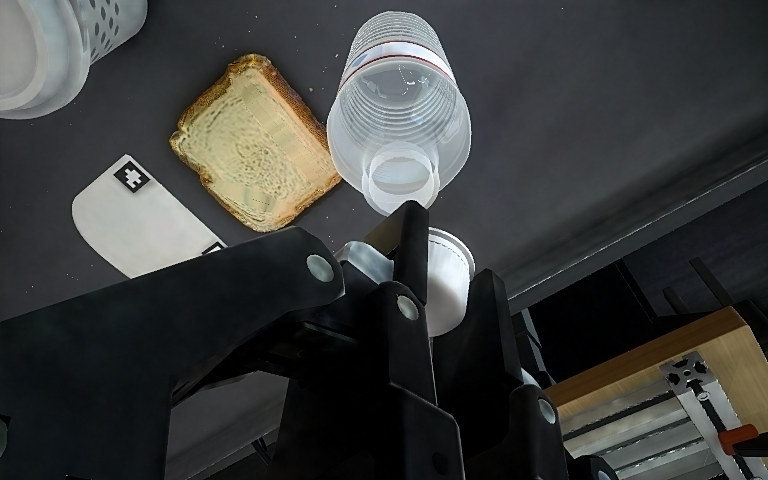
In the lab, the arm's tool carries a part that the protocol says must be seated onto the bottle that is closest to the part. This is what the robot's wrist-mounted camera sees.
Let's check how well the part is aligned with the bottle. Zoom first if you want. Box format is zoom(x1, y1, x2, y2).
zoom(310, 80, 520, 290)
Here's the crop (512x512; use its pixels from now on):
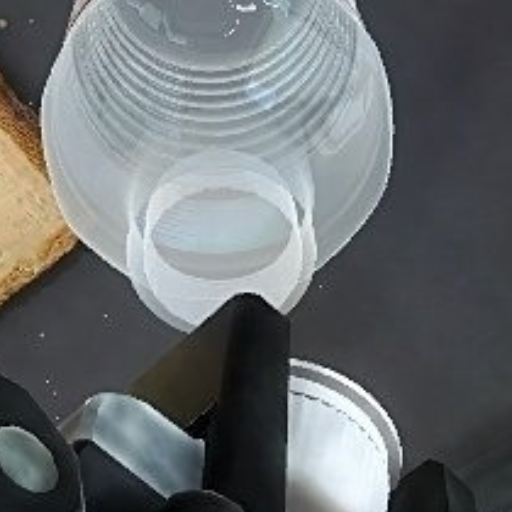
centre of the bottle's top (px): [223, 261]
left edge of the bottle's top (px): [143, 268]
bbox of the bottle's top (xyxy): [144, 188, 302, 329]
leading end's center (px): [281, 447]
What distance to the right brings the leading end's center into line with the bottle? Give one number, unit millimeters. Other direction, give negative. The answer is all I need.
-5.3
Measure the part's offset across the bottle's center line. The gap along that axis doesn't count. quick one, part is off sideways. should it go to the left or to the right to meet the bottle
to the left
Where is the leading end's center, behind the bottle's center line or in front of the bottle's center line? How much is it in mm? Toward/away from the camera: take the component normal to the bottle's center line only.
5.0 mm behind
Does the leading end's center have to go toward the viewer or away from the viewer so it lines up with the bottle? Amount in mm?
5.0 mm toward
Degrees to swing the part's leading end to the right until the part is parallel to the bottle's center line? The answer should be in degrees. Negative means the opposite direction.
-12.8
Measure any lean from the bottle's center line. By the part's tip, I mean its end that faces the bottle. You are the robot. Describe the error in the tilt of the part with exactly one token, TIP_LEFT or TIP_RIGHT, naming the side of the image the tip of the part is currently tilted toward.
TIP_RIGHT
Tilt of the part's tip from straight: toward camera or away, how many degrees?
Toward, 6.2°
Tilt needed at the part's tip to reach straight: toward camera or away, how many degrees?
Away, 6.2°
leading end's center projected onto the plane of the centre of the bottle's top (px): [263, 289]
